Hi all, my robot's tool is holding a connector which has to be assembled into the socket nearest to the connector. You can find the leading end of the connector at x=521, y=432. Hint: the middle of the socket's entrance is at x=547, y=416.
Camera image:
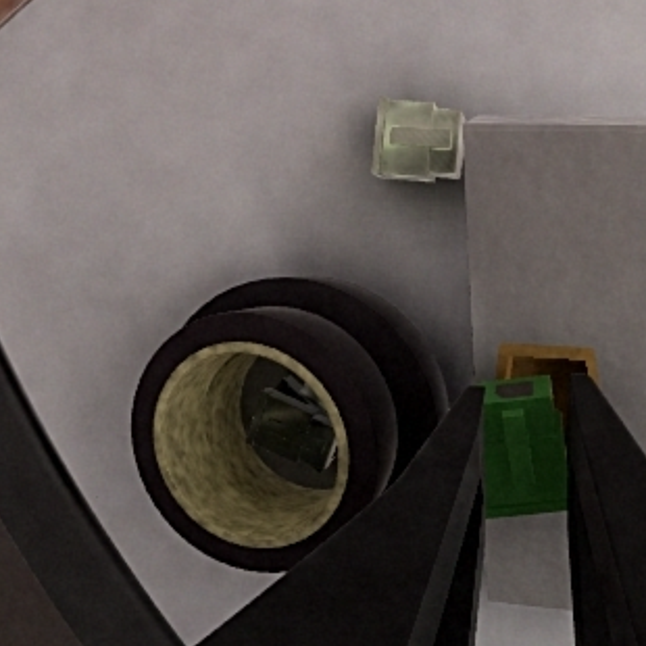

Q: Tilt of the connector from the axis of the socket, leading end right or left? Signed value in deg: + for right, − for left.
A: -9.4

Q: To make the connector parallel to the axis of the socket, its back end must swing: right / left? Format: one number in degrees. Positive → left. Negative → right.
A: 9.4
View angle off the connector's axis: 31.2°
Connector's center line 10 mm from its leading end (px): x=520, y=465
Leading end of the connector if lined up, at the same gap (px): x=544, y=423

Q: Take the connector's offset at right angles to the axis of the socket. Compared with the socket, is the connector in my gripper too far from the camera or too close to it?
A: It's too far from the camera.

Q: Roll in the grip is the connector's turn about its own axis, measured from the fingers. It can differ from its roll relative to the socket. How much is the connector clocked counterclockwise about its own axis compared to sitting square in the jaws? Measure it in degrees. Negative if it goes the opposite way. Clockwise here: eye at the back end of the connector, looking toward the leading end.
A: 7.8

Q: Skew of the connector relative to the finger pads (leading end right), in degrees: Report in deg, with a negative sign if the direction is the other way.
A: -0.3
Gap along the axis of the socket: 2.3 mm
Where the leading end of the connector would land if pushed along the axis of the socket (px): x=523, y=424

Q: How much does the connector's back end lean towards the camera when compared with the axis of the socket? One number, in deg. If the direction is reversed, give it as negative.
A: 3.9

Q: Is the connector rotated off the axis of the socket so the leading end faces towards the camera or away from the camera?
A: Away

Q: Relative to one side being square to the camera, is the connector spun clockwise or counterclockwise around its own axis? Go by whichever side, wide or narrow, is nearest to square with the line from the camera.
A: Counterclockwise

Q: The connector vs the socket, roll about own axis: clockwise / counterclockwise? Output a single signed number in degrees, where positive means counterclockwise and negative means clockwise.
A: 6.6

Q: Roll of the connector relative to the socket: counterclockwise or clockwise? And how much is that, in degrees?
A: Counterclockwise, 6.6°
